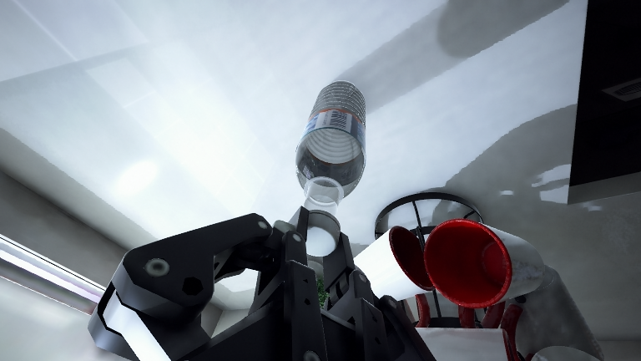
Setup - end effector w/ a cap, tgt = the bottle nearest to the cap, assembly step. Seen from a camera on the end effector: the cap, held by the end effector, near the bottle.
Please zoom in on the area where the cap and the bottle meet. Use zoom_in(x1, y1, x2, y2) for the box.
zoom_in(270, 160, 390, 280)
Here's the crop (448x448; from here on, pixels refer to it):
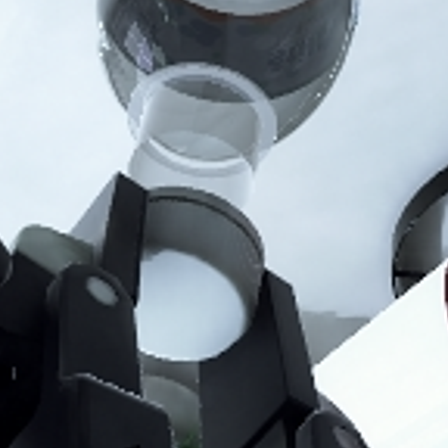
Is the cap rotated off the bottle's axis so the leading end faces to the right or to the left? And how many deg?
right, 4°
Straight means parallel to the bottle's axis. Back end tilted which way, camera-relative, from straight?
Toward the camera.
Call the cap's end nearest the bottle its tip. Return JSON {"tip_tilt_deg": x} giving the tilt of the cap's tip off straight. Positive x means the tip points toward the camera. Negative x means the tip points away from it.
{"tip_tilt_deg": -7}
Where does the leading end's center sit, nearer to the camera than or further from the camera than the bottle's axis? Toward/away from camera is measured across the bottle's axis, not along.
further
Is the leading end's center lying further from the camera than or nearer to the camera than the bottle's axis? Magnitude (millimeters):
further, 4.1 mm
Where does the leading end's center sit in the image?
[185, 248]
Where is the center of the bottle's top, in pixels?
[201, 126]
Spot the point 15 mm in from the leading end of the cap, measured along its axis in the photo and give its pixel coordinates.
[168, 307]
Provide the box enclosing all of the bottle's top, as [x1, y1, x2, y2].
[126, 68, 277, 179]
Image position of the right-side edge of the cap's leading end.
[263, 268]
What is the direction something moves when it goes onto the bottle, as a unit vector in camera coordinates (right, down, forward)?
[0.15, -0.64, 0.76]
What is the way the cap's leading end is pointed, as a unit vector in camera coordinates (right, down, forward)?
[0.19, -0.52, 0.83]
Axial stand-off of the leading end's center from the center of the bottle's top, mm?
29.1 mm
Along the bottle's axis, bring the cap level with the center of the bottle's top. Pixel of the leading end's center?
[205, 141]
